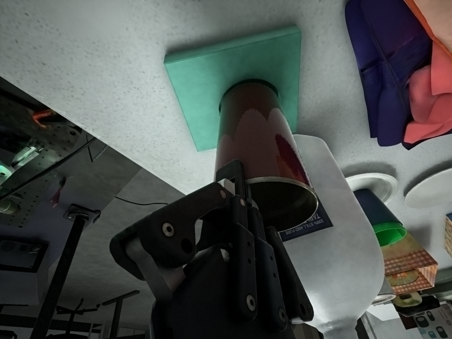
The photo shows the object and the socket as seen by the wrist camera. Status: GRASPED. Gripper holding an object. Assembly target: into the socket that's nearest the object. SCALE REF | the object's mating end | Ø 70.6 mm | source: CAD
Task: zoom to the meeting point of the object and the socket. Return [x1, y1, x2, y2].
[110, 30, 320, 240]
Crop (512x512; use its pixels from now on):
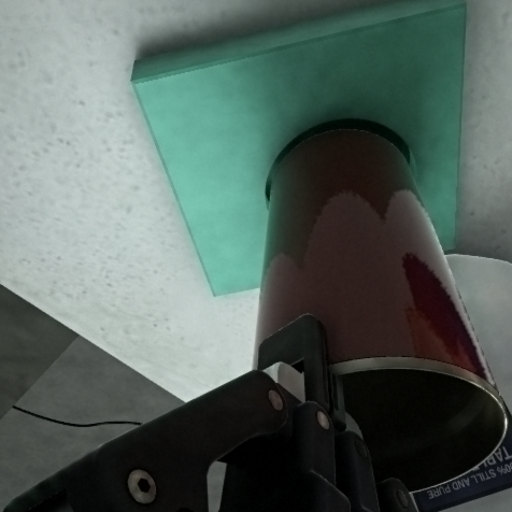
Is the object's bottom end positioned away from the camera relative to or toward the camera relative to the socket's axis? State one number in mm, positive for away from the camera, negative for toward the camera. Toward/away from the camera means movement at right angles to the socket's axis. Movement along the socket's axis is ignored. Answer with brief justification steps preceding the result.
Leading end at (340, 191), socket at (341, 191)
Gap along the axis ≈ 4.7 mm
Pushed straight in, it lands at (339, 185)
Its miss has a component of 5.7 px toward the camera
Scale that way ≈ 1.69 px/mm
Offset = 5.7 / 1.69 = 3.4 mm
Answer: -3.4
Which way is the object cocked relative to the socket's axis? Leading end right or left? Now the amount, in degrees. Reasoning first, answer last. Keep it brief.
Leading end at (340, 191)
50 mm back along its center line: (349, 261)
If it were straight, that would be at (358, 256)
The difference has a component of 9.8 px left
At about 2.33 px/mm, that's 9.8 / 2.33 = 4.2 mm
Its tail end leans asin(4.2 / 50) = 5° that way, so its leading end points right
Answer: right, 5°
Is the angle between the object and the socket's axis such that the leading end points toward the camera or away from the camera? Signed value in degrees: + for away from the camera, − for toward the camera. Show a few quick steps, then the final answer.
If it were straight, the object would be seen about 35° from end-on
It's seen about 37° from end-on
Its tail end leans 37 - 35 = 2° away from the camera, so its leading end points toward the camera
Answer: -2
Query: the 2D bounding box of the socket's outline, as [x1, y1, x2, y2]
[265, 118, 417, 251]
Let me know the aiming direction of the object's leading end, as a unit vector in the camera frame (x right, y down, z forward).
[-0.02, -0.77, 0.63]
